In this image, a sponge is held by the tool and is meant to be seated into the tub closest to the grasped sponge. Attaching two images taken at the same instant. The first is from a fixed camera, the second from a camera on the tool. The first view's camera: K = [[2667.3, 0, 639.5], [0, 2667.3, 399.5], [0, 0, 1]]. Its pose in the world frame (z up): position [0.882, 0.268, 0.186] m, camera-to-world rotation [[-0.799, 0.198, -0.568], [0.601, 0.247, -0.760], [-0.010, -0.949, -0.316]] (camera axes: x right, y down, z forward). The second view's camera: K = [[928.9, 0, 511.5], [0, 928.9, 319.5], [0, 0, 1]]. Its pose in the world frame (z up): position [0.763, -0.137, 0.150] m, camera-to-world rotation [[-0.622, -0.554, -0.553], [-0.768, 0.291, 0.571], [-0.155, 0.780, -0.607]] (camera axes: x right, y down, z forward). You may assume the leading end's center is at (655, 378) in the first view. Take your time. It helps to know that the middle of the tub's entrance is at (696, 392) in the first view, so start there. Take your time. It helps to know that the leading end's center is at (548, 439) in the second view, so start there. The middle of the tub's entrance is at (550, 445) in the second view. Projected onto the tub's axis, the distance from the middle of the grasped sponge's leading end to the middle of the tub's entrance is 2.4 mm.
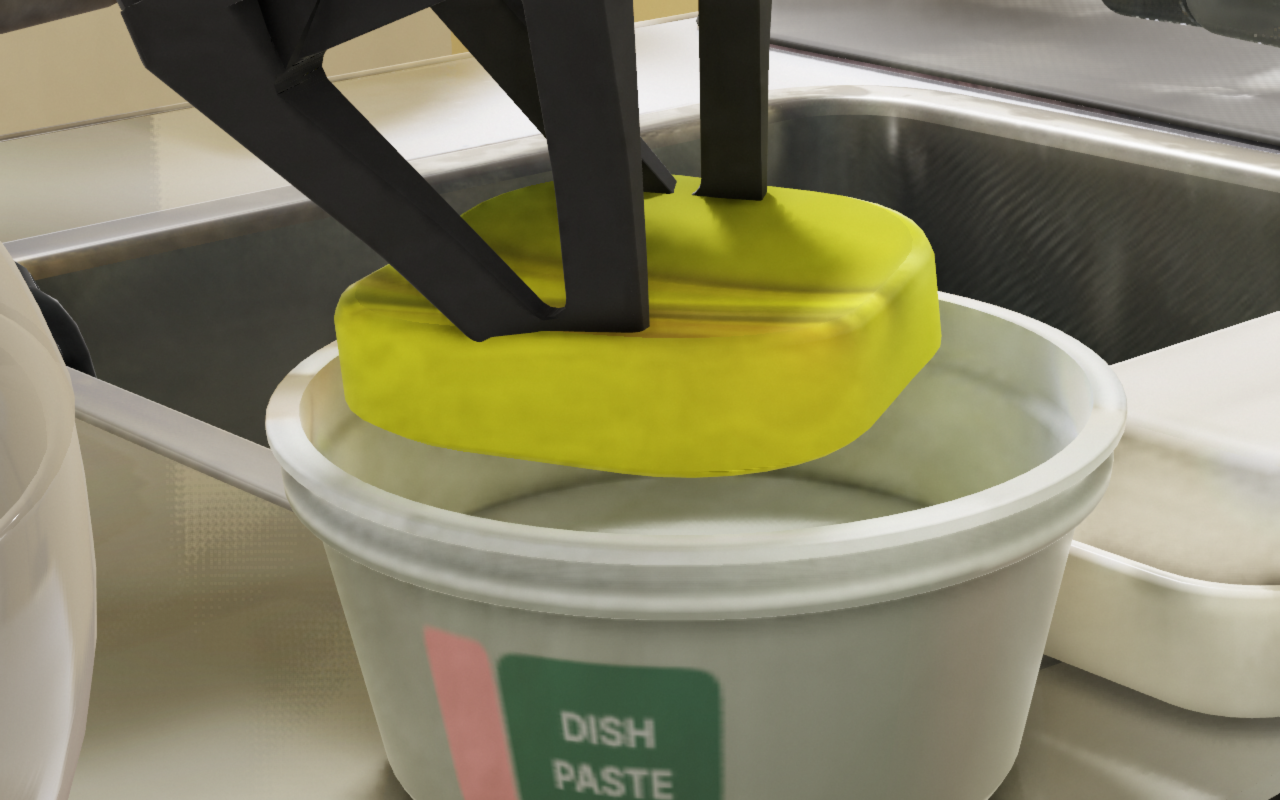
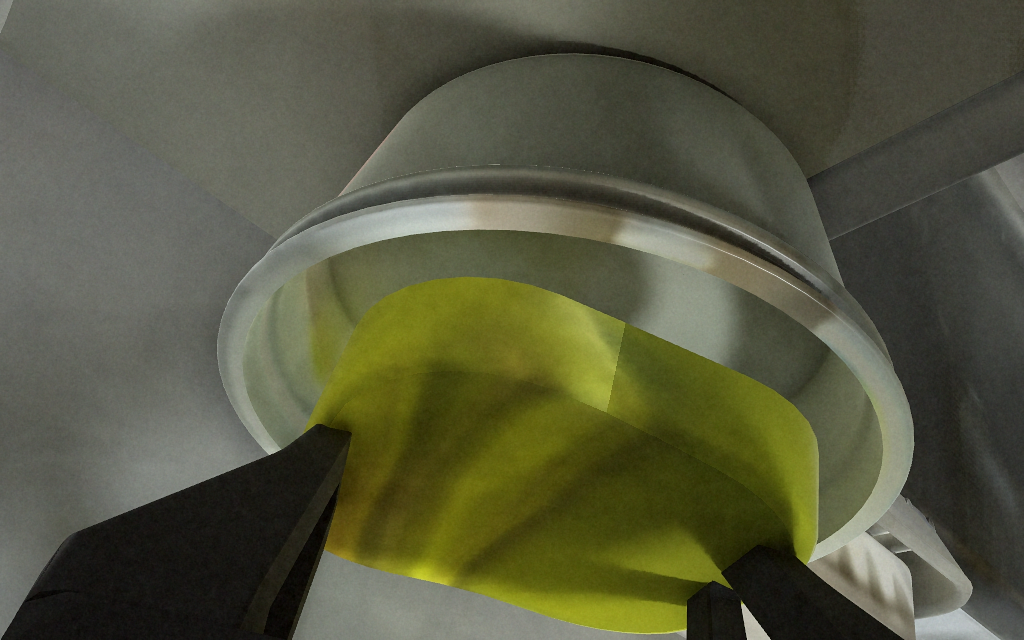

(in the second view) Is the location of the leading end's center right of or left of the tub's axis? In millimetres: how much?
1 mm left
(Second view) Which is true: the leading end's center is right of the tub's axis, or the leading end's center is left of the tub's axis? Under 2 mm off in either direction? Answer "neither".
neither
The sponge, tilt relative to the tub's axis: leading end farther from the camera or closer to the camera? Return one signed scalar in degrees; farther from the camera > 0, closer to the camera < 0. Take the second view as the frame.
+1
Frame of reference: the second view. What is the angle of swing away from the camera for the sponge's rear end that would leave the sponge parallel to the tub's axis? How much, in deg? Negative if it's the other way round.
+1
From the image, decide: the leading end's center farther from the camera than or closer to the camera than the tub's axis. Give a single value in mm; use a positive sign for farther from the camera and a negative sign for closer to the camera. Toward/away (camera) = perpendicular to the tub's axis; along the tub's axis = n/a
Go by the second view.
-6
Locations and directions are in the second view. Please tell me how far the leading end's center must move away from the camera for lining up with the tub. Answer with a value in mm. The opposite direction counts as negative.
+6
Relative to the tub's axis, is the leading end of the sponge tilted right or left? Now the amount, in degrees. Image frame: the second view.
1° right
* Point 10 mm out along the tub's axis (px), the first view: (696, 328)
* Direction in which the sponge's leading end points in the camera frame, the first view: [0.03, 0.94, 0.33]
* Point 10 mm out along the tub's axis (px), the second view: (543, 492)
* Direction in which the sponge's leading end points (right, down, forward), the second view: [0.17, -0.77, 0.62]
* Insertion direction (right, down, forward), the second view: [0.16, -0.78, 0.61]
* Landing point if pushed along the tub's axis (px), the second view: (549, 428)
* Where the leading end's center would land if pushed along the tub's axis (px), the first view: (655, 392)
